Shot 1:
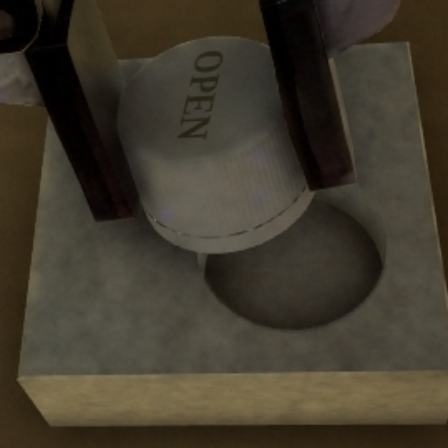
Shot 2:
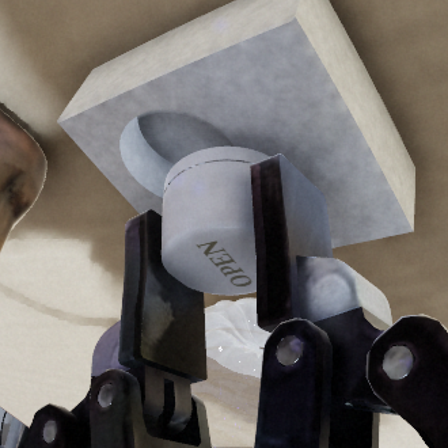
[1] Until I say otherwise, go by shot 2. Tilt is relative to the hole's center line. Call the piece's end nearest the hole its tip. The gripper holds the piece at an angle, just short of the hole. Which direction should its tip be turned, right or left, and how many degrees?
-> Right, 14 degrees
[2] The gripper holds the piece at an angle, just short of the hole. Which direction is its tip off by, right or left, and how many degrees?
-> Left, 14 degrees
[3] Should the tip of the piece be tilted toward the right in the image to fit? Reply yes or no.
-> yes
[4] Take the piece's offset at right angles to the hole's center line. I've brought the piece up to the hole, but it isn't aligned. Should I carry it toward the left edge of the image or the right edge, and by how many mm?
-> The left edge, 13.8 mm
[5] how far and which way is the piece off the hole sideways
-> 13.8 mm right
